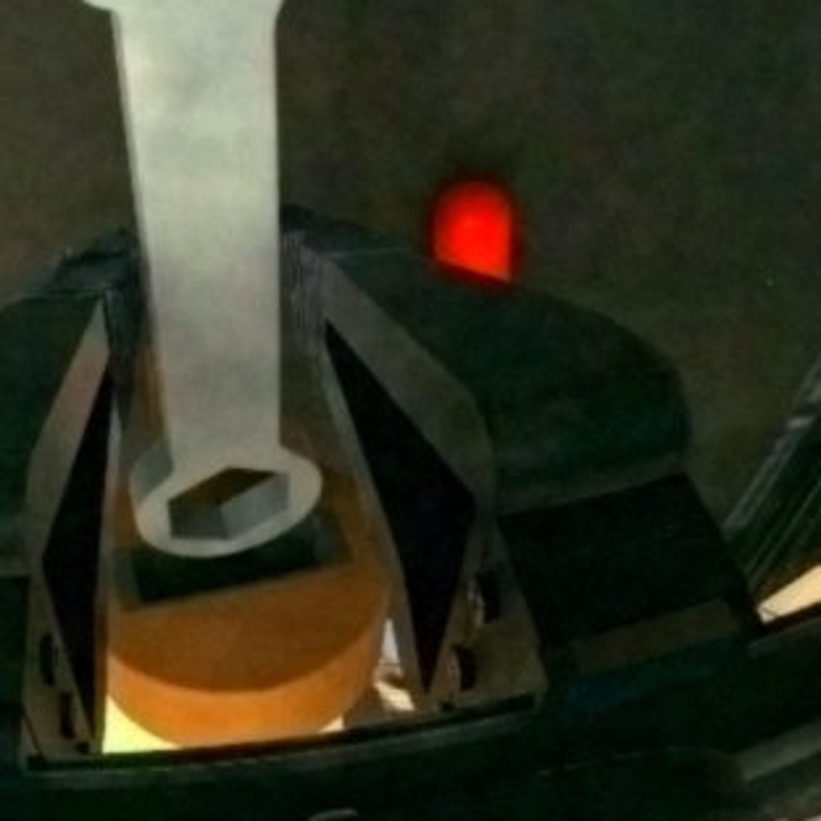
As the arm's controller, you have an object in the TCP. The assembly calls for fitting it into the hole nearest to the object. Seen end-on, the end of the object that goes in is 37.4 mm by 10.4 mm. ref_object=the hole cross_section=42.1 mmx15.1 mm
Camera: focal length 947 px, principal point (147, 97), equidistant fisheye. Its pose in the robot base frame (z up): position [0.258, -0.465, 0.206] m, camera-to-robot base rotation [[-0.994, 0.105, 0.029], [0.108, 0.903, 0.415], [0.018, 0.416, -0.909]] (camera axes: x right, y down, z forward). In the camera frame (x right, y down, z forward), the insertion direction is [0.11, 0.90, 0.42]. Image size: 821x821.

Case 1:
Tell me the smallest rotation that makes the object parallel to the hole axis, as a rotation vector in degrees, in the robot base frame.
[8, 0, 0]
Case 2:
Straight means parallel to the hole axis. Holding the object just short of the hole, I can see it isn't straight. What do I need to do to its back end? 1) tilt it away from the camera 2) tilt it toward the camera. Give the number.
1
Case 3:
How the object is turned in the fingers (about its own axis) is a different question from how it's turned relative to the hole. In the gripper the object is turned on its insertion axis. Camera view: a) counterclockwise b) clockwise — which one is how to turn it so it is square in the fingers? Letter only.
b
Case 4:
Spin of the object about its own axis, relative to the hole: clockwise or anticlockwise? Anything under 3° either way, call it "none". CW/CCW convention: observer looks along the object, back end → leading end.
none
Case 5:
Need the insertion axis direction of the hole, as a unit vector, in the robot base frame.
[0.00, 1.00, 0.00]
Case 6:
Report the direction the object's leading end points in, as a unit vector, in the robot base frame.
[0.00, 0.99, -0.14]
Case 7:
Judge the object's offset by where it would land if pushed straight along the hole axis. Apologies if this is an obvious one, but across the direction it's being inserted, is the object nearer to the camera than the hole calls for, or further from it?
further
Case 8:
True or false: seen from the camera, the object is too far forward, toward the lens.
False
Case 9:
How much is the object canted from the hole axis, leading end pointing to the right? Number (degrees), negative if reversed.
0
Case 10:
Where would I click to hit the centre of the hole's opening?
(231, 558)
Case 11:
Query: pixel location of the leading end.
(229, 534)
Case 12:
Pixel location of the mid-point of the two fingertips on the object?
(206, 238)
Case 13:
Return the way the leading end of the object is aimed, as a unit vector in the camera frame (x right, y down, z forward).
[0.10, 0.84, 0.54]
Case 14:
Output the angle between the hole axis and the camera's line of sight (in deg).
37
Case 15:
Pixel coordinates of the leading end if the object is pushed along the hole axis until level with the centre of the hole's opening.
(230, 542)
